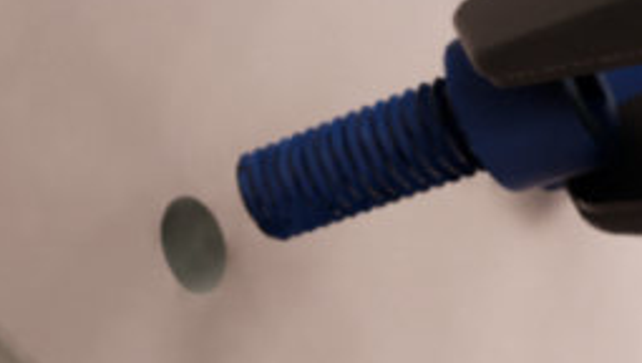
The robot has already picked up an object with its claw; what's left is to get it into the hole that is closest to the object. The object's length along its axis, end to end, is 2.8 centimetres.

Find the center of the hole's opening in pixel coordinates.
[195, 245]
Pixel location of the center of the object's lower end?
[261, 197]
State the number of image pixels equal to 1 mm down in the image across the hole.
11.0
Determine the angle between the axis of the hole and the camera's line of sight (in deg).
52
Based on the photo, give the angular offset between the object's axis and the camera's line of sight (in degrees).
64
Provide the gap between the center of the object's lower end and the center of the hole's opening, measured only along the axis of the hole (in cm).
0.88
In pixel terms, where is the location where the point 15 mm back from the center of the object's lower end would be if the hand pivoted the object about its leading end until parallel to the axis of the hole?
[413, 158]
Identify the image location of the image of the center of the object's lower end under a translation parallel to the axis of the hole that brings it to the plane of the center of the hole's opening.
[183, 218]
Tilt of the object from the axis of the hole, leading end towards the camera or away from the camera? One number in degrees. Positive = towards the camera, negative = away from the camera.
+9
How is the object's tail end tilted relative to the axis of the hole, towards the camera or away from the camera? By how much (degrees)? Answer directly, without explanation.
9° away
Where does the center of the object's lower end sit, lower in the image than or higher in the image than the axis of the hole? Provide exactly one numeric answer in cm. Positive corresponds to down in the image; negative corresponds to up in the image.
-0.26
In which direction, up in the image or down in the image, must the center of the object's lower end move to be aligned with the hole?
down
